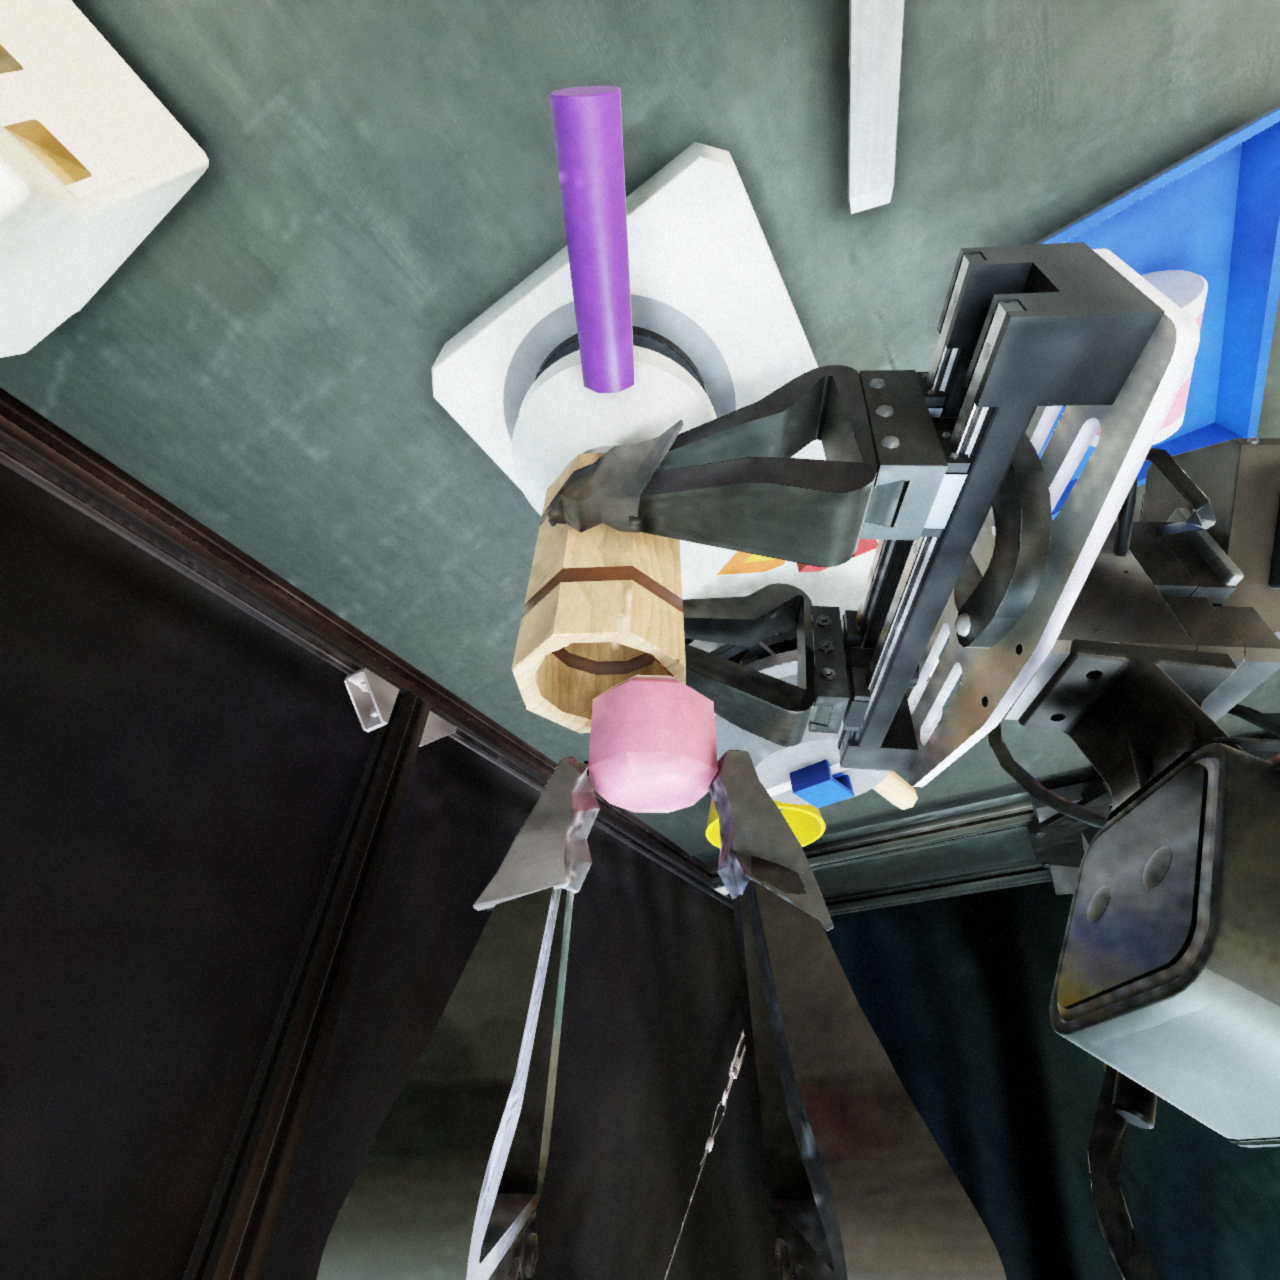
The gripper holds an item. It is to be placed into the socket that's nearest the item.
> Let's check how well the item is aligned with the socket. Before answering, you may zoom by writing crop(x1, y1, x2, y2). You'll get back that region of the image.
crop(370, 450, 850, 930)
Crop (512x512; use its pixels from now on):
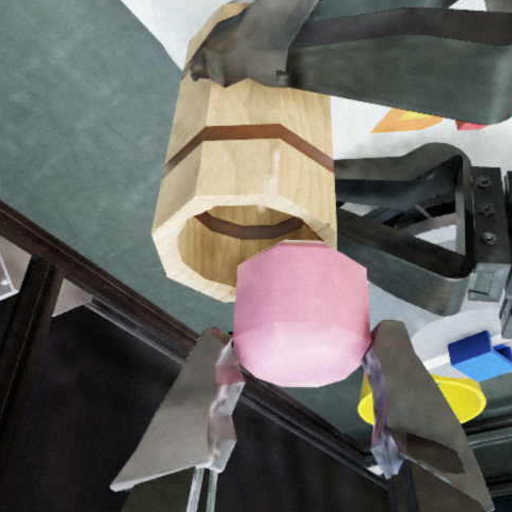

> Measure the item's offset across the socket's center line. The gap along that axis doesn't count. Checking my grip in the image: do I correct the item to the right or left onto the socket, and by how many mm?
Left, 12.4 mm

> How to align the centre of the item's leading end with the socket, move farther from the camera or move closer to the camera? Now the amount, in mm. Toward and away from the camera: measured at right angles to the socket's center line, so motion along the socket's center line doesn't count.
Farther, 6.7 mm

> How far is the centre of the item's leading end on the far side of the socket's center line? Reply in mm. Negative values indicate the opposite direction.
-6.7

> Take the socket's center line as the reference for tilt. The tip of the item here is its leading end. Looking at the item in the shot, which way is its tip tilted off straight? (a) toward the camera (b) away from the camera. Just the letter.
a

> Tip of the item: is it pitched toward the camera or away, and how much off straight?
Toward, 6°

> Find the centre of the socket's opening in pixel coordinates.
[247, 254]

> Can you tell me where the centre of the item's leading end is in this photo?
[301, 261]

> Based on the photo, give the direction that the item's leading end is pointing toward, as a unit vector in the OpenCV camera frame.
[0.02, -0.82, 0.58]

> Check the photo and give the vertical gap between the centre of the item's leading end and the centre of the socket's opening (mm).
6.3 mm

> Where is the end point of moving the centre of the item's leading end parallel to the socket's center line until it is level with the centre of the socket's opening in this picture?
[301, 238]

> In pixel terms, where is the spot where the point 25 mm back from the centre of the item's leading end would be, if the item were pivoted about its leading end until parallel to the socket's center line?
[301, 366]
